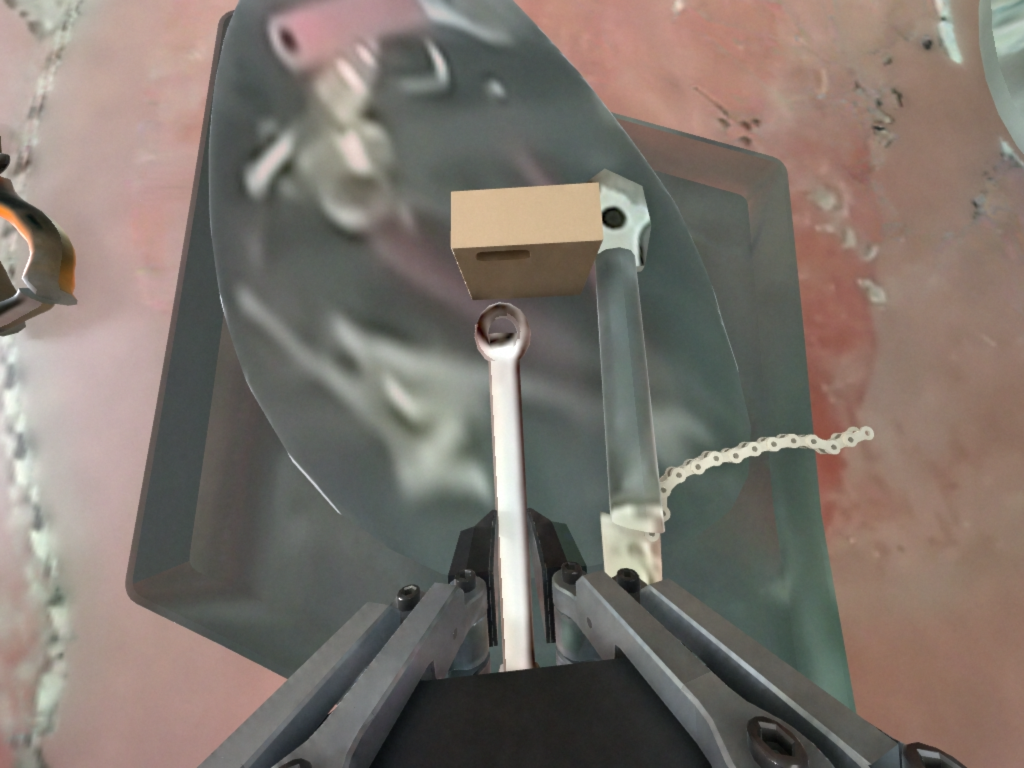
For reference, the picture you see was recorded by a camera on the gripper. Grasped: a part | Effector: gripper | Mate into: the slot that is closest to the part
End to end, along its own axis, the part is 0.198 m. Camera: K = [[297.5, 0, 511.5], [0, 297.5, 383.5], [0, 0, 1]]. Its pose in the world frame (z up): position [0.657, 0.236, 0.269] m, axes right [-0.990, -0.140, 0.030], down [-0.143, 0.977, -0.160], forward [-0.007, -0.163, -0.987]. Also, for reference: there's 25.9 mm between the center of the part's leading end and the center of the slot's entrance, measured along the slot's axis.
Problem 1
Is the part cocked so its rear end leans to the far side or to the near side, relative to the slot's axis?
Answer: Far side

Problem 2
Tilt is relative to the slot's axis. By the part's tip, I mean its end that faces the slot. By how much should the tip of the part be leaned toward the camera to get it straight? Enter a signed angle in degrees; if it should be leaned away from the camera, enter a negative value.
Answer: -9°

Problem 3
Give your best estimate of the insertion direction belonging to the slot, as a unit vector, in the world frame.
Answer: [0.17, -0.99, 0.00]

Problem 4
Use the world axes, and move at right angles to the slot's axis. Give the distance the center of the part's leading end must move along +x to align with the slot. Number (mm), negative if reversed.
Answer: -1.8

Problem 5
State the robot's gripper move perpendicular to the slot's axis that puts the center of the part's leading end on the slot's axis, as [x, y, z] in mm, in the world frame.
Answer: [-1.8, -0.3, -3.6]

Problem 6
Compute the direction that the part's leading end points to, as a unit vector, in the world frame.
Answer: [0.19, -0.97, 0.15]

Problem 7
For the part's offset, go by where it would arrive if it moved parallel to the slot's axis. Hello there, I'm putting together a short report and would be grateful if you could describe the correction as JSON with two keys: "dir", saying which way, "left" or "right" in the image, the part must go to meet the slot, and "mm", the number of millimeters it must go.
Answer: {"dir": "right", "mm": 1.8}

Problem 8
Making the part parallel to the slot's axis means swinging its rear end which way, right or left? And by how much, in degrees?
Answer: 1 deg left

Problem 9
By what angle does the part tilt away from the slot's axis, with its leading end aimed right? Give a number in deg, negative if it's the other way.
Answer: -1

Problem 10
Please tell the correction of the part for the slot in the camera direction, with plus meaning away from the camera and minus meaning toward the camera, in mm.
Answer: +3.6 mm

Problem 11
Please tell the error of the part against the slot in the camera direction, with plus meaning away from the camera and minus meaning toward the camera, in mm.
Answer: -3.6 mm

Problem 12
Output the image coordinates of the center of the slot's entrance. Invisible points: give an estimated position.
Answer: [503, 255]

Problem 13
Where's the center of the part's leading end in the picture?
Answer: [500, 302]

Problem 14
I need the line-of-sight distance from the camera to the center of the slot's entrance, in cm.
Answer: 16.0 cm

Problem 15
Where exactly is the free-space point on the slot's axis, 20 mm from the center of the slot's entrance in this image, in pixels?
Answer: [504, 293]

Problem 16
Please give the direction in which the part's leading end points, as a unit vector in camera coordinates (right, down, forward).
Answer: [-0.05, -1.00, 0.01]

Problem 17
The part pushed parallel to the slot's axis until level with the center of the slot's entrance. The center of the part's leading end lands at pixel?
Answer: [499, 251]
